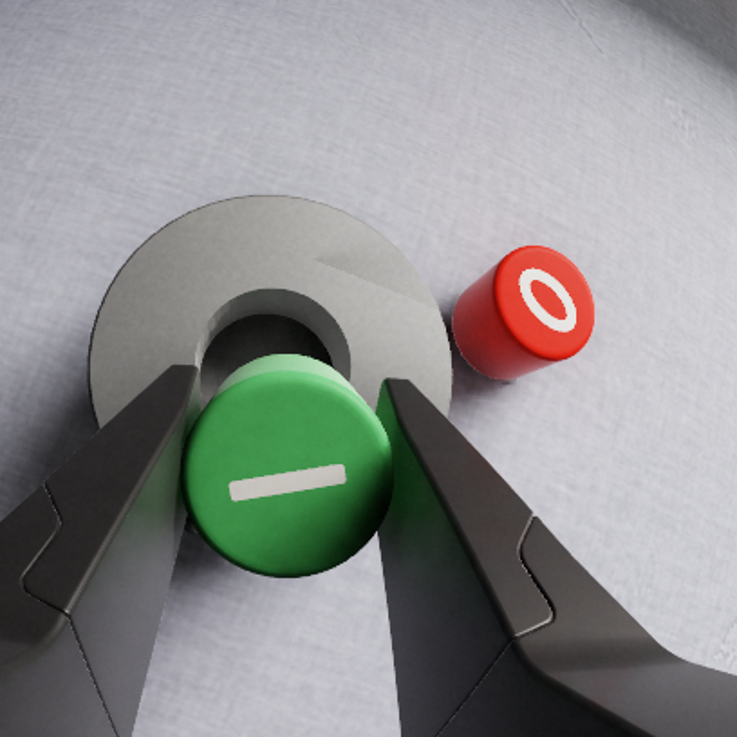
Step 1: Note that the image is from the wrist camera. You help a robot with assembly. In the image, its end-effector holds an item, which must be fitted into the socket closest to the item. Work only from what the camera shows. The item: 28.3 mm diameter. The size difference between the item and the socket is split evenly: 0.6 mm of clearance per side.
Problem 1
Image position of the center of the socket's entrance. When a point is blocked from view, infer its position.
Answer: (273, 362)
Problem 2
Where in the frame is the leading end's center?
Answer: (285, 434)
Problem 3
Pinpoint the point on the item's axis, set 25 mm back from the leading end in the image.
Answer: (287, 473)
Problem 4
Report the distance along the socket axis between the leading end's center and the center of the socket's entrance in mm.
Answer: Can't tell exactly from nearly end-on: roughly 0 to 11 mm. A look from the side would settle it.
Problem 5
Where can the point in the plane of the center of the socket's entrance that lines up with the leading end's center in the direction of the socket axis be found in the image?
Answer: (282, 437)
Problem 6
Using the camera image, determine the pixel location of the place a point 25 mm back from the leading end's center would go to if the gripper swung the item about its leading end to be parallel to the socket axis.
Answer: (303, 418)
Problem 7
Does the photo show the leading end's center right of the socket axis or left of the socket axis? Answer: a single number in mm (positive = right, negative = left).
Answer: 1
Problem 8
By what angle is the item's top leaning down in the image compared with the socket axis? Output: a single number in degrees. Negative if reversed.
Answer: 17
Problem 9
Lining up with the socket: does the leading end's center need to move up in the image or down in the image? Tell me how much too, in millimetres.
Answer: Up, 14 mm
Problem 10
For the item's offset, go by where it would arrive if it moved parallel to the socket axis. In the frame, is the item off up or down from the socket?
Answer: down
